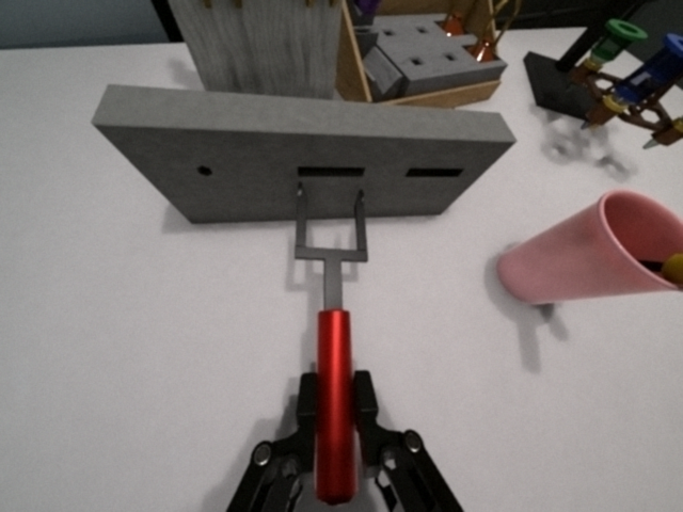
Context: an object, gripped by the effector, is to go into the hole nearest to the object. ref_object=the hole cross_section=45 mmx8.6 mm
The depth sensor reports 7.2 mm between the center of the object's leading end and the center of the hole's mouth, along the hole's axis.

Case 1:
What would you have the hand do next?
Swing the object's back end 6 deg right, pivoting on its leading end. Twist it 5 deg counterclockwise, as seen from its back end. Move the object 2 mm right and 6 mm toward the camera. Then guide it straight in.
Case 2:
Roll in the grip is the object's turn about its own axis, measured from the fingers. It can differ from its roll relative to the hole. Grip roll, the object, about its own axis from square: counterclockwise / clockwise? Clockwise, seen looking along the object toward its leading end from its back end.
clockwise
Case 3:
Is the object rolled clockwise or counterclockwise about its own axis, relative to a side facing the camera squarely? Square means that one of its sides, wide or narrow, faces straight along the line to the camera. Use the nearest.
clockwise
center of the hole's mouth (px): (331, 172)
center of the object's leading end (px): (331, 186)
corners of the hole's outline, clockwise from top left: (297, 166), (365, 167), (362, 176), (297, 176)
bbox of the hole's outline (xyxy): [297, 166, 365, 176]
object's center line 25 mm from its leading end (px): (331, 219)
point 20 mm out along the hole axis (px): (335, 196)
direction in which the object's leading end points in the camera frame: [-0.03, -0.94, 0.35]
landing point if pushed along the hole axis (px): (330, 178)
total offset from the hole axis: 6 mm
